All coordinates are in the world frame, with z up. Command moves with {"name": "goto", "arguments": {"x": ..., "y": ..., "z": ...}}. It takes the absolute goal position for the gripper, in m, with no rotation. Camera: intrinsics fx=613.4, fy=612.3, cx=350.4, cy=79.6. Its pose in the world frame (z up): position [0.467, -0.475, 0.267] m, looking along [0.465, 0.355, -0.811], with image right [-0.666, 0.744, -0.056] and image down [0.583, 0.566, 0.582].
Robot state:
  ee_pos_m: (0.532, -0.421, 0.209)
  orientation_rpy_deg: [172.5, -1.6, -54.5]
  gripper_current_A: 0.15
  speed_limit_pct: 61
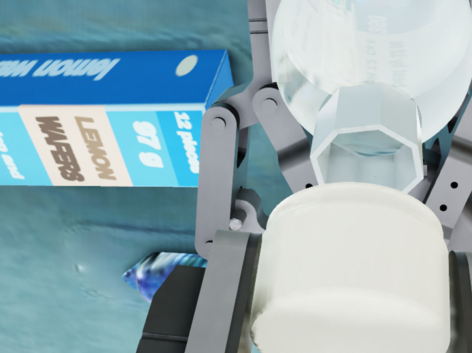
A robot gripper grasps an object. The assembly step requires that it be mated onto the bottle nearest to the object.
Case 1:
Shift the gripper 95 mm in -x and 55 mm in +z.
{"name": "goto", "arguments": {"x": 0.437, "y": -0.421, "z": 0.264}}
